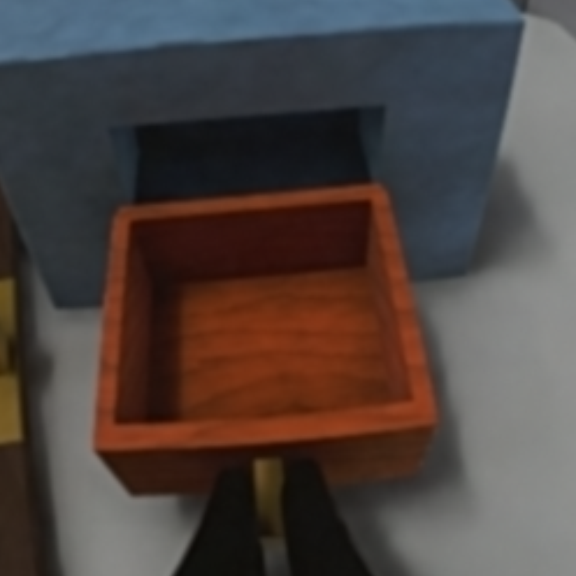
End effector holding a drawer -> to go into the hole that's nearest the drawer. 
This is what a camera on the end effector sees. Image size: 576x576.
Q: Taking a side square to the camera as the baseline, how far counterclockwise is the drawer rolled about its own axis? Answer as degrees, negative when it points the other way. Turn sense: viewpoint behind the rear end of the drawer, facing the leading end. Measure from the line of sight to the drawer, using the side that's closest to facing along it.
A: 2
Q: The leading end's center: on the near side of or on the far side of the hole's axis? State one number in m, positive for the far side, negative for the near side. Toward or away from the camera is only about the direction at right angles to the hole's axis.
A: 0.0109
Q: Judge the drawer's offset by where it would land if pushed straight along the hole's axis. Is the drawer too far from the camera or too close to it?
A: Too far from the camera, by 10.9 mm.
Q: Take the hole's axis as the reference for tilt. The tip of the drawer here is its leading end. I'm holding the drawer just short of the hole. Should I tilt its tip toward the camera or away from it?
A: Away from the camera.
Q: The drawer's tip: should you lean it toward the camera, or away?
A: away
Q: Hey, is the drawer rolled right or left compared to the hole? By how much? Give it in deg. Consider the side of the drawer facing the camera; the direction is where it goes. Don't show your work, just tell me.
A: Left, 1°
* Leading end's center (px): (254, 233)
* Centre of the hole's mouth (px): (250, 166)
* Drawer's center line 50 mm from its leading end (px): (269, 462)
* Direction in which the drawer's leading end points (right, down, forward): [-0.05, -0.71, 0.70]
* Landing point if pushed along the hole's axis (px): (251, 204)
